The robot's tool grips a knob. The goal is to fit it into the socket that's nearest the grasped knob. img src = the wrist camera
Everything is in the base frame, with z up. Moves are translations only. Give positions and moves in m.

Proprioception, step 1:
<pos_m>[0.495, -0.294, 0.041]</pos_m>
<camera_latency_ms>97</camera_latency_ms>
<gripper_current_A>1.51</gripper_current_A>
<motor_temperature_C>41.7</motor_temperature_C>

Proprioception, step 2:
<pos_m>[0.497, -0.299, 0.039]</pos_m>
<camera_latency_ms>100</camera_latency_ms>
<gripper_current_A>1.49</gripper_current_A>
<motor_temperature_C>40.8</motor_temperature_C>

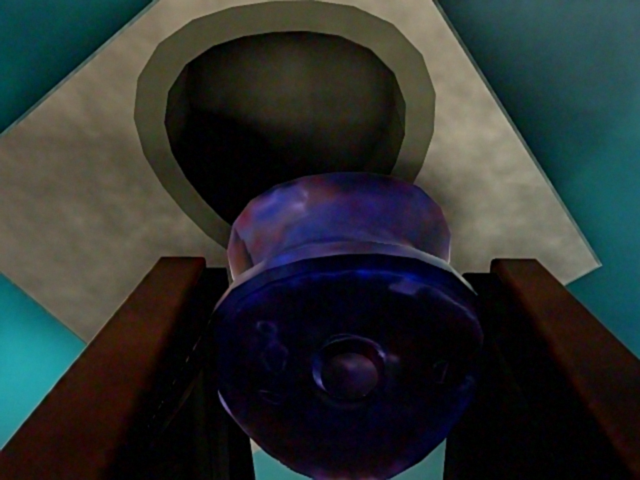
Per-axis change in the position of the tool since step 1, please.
[0.002, -0.005, -0.002]
